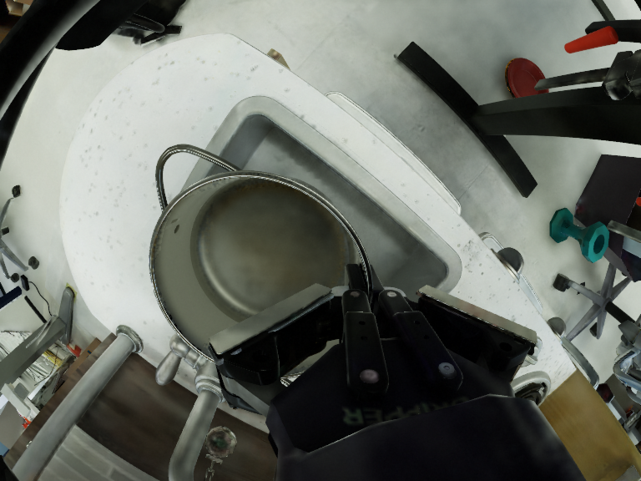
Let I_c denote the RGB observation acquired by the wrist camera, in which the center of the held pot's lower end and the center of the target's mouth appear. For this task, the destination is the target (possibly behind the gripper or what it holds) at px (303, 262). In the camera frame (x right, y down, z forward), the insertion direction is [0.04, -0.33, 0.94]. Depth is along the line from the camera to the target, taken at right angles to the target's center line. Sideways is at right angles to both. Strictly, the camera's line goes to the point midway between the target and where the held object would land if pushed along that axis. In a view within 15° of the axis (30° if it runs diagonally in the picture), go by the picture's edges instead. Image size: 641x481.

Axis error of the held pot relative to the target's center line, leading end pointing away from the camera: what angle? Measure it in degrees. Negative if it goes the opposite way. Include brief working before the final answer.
If it were straight, the held pot would be seen about 25° from end-on
It's seen about 24° from end-on
Its tail end leans 25 - 24 = 1° nearer to the camera, so its leading end points further from the camera
Answer: 1

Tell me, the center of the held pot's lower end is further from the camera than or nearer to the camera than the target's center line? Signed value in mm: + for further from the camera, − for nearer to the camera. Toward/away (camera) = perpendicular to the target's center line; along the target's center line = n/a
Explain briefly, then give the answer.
Leading end at [272, 254], target at [303, 262]
Gap along the axis ≈ 33.8 mm
Pushed straight in, it lands at [281, 238]
Its miss has a component of 14.2 px nearer to the camera
Scale that way ≈ 1.07 px/mm
Offset = 14.2 / 1.07 = 13.3 mm
Answer: -13.3

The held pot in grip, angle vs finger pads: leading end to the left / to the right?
right
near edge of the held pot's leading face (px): [297, 186]
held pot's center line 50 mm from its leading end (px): [255, 284]
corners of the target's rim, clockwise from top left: [252, 106], [452, 271], [343, 371], [165, 250]
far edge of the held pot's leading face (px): [254, 309]
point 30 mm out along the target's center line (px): [299, 278]
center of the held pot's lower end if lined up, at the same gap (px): [299, 280]
